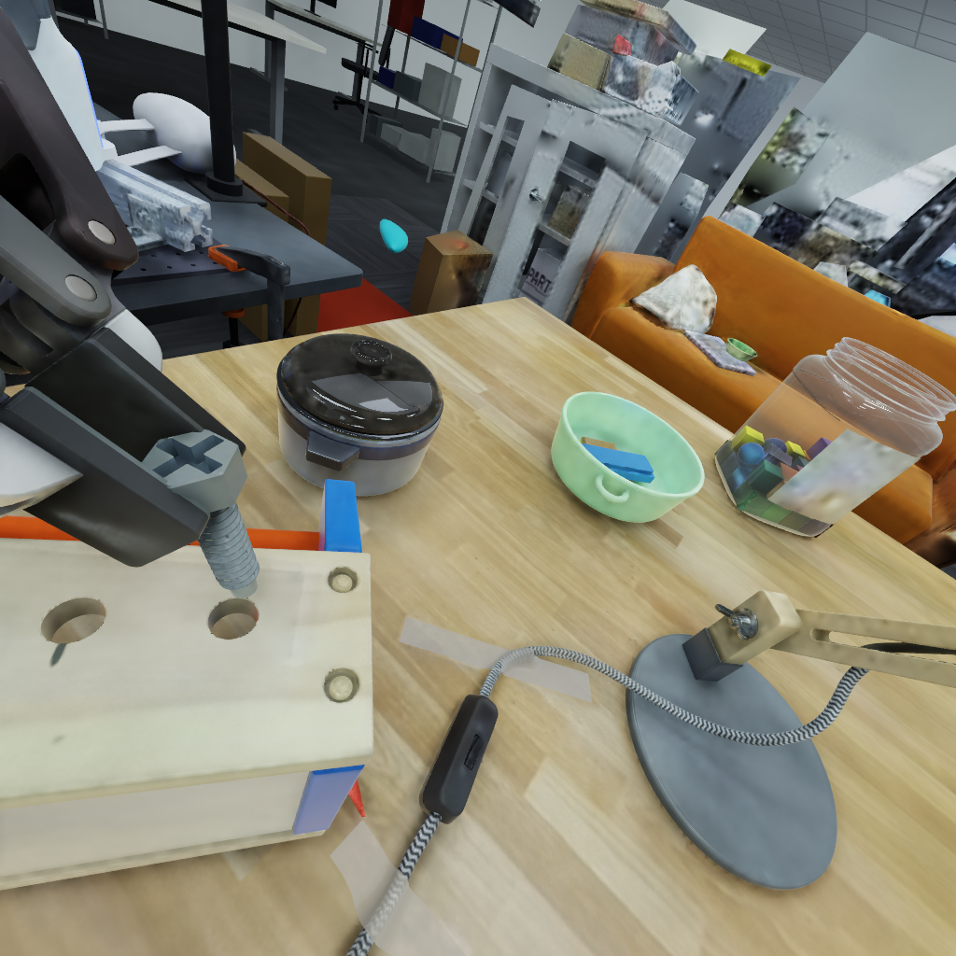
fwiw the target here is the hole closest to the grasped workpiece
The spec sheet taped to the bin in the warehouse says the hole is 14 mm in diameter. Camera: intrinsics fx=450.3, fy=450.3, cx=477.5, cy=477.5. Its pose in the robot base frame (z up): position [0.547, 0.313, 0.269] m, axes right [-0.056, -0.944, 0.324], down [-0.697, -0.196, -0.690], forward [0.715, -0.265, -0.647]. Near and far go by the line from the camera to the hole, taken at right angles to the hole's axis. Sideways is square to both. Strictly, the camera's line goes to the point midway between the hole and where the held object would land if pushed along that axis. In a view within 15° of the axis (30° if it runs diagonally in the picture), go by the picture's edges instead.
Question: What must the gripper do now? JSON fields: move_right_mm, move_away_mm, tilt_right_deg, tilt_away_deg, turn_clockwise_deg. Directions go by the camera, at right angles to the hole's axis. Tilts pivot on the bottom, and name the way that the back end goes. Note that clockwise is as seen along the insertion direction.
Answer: {"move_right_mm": -3.4, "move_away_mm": 0.3, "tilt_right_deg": 11, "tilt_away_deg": -5, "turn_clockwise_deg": 0}
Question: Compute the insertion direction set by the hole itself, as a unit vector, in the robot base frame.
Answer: [0.00, 0.00, -1.00]
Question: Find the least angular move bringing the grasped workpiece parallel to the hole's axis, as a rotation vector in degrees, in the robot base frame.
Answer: [12, -1, 0]
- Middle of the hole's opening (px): x=233, y=617
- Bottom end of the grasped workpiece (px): x=245, y=588
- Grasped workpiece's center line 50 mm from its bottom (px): x=191, y=460
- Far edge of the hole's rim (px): x=232, y=598
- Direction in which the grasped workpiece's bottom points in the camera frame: [-0.11, 0.73, 0.68]
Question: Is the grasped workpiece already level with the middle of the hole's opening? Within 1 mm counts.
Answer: No
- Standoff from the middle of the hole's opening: 16.8 mm
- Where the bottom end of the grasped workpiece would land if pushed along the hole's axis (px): x=245, y=616
